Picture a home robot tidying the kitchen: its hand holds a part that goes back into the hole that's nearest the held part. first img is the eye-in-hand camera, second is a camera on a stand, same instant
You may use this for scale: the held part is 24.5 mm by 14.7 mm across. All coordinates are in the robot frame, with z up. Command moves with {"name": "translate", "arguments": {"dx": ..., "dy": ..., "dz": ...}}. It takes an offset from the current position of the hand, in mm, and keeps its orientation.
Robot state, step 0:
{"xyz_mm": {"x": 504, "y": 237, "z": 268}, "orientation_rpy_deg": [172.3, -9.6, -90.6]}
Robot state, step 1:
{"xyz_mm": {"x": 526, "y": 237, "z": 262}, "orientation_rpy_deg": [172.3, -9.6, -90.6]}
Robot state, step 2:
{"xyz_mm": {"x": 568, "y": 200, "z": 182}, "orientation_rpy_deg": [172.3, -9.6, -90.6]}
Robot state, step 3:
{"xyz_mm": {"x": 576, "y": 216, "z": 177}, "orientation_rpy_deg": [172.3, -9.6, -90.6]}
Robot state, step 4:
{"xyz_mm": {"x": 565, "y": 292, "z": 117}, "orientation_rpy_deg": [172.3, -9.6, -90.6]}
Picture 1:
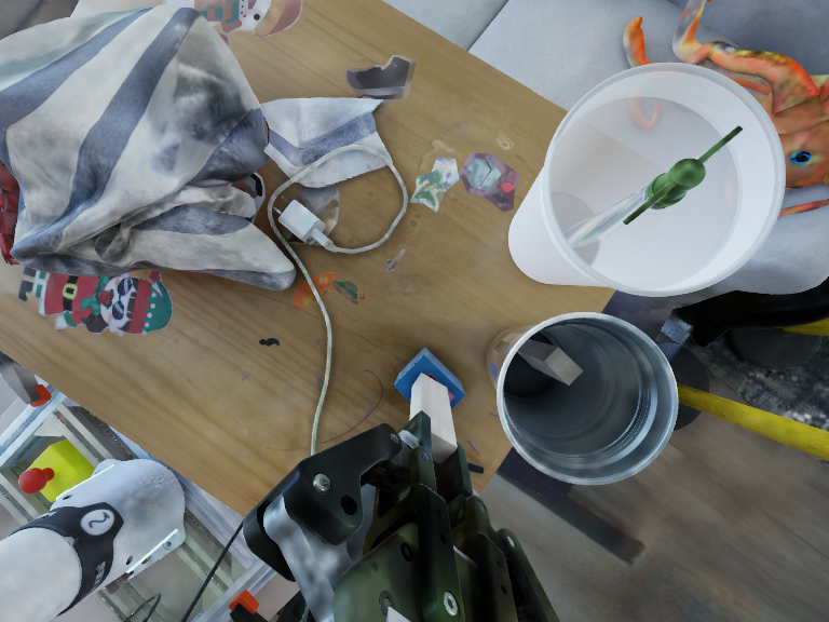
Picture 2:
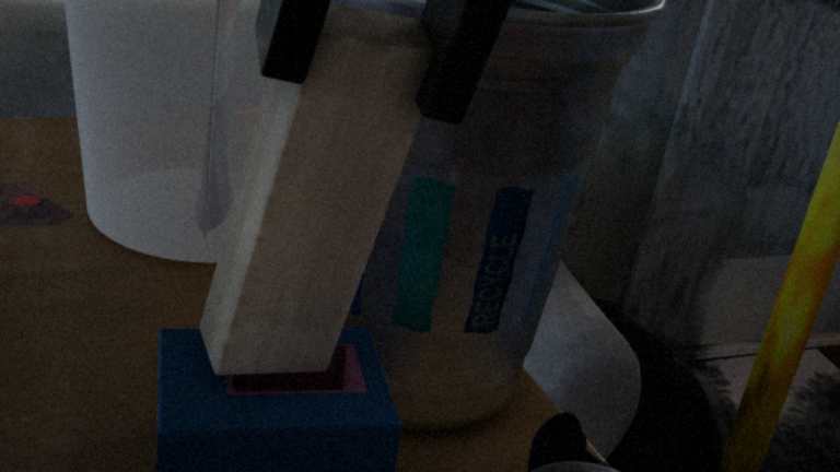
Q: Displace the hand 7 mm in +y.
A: {"name": "translate", "arguments": {"dx": 0, "dy": 7, "dz": 0}}
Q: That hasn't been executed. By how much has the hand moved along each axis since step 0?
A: {"x": 61, "y": 55, "z": -151}
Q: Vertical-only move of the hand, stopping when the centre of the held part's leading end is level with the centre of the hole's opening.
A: {"name": "translate", "arguments": {"dx": 0, "dy": 0, "dz": -4}}
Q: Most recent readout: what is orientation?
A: [172.3, -9.6, -90.6]
